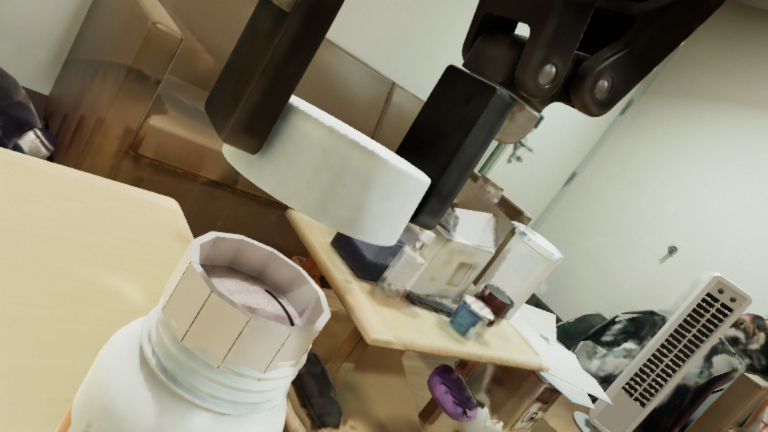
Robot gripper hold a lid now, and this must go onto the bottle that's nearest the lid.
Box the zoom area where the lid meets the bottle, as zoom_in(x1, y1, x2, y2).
zoom_in(120, 80, 460, 420)
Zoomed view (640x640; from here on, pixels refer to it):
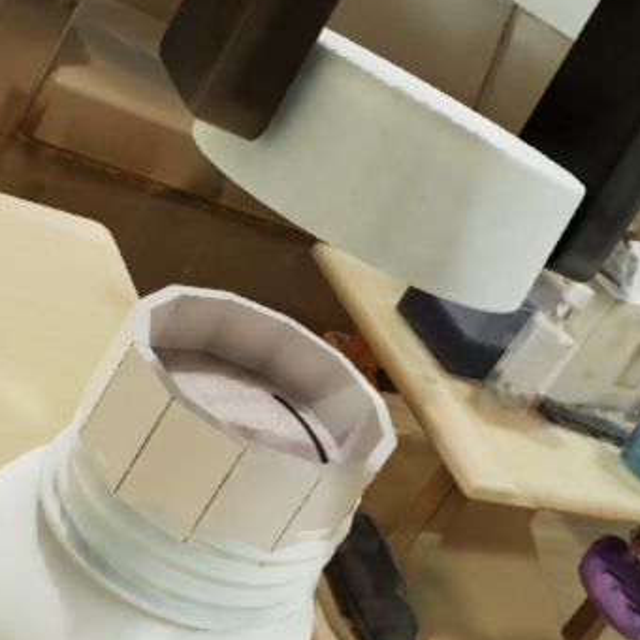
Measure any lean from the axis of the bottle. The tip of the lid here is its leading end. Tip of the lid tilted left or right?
Right
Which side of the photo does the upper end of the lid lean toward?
The left.
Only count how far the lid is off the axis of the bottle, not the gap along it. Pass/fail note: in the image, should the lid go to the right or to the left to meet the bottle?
To the right
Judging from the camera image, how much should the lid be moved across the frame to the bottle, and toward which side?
1.1 mm toward the right
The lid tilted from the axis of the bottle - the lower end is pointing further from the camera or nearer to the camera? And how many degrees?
6° nearer
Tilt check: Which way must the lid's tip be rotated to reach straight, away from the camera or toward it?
The tip must be rotated 6° away from the camera.
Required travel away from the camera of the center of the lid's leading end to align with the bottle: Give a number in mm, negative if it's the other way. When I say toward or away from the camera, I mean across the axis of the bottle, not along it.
2.3
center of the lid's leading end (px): [361, 216]
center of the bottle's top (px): [270, 374]
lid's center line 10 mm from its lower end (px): [401, 144]
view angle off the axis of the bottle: 64°
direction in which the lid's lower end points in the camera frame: [-0.50, 0.85, 0.16]
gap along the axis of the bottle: 25.4 mm
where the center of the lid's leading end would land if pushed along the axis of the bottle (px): [258, 377]
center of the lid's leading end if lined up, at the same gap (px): [371, 216]
